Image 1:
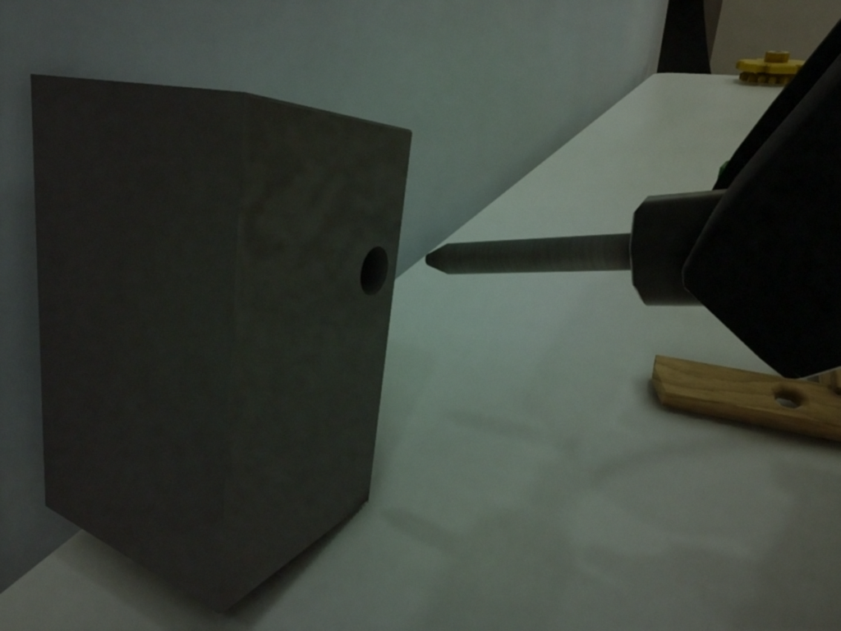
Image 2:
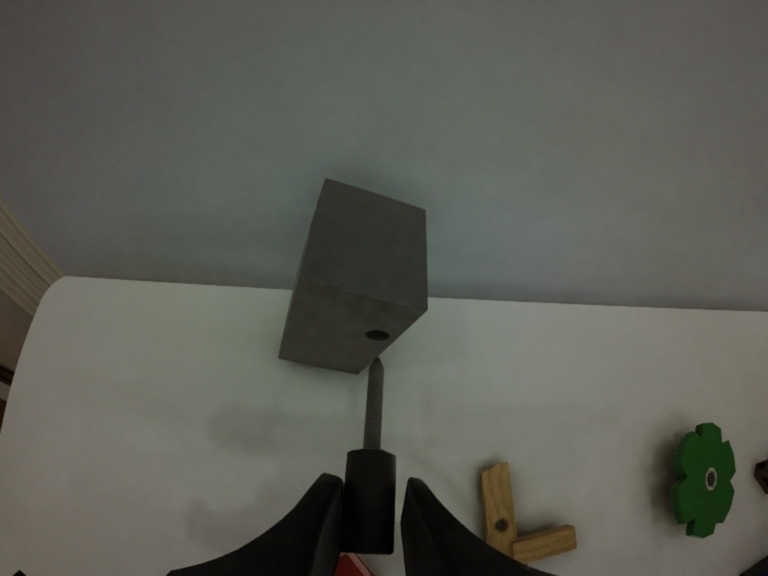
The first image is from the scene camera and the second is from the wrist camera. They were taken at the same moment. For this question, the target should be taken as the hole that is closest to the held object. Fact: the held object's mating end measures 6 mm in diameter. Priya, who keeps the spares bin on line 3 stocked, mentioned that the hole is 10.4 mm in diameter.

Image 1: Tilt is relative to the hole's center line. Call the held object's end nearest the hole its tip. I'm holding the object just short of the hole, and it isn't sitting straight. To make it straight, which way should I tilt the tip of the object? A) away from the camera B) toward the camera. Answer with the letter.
B
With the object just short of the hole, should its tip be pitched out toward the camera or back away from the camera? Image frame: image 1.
Out toward the camera
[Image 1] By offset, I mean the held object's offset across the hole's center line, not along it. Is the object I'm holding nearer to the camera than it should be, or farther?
It's nearer than it should be.
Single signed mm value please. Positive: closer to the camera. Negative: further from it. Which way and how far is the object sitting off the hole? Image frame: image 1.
1.8
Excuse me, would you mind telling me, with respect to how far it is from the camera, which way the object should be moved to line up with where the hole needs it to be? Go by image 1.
Farther from the camera
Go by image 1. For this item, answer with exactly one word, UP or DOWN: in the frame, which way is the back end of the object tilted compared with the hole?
UP
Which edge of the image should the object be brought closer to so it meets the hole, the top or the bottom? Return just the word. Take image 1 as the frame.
bottom
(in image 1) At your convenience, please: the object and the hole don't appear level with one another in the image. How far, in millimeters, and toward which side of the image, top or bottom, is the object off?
Toward the top, 4.5 mm
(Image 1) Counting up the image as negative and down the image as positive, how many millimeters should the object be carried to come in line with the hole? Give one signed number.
+4.5 mm
